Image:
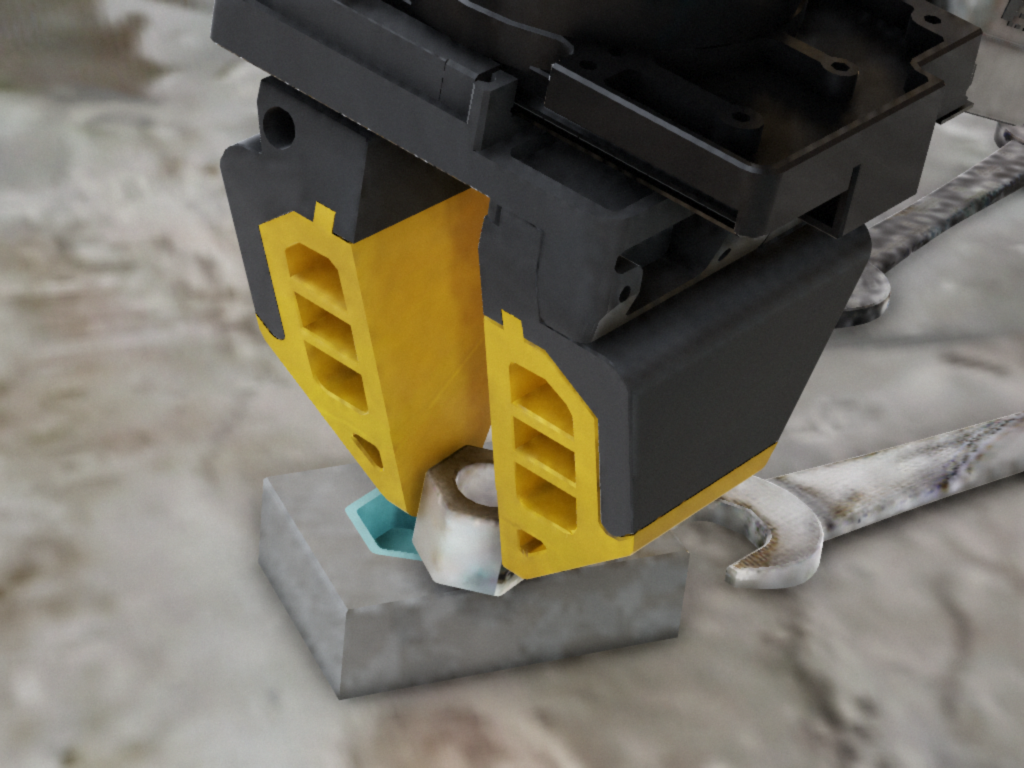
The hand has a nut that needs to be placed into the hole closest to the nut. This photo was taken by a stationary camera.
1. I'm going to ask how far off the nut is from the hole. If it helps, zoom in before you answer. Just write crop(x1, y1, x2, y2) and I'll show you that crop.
crop(270, 348, 690, 768)
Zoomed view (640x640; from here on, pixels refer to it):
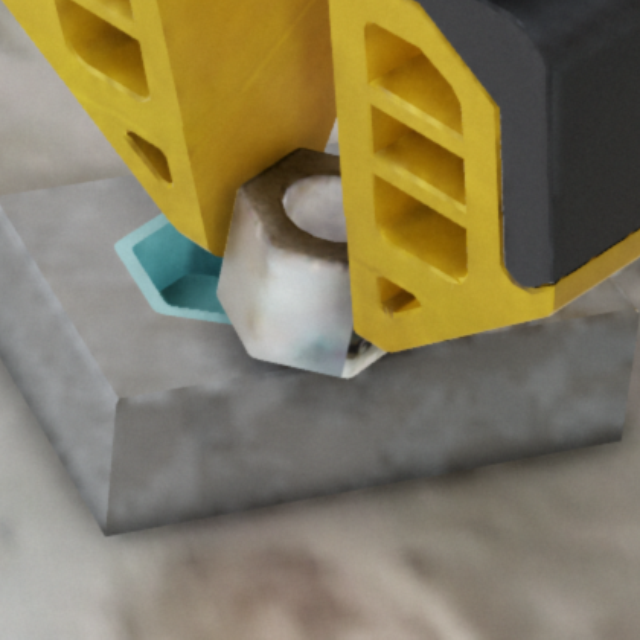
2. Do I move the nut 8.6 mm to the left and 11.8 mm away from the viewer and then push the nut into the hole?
Not yet. Swing the nut's top 5 degrees to the left and 4 degrees away from the viewer, pivoting on its leading end. Then make that move, and guide it straight in.
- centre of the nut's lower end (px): (312, 314)
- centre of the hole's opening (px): (231, 262)
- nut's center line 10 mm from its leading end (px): (328, 238)
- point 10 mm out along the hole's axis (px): (239, 182)
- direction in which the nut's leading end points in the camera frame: [-0.17, 0.79, 0.59]
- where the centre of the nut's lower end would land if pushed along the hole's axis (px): (309, 337)
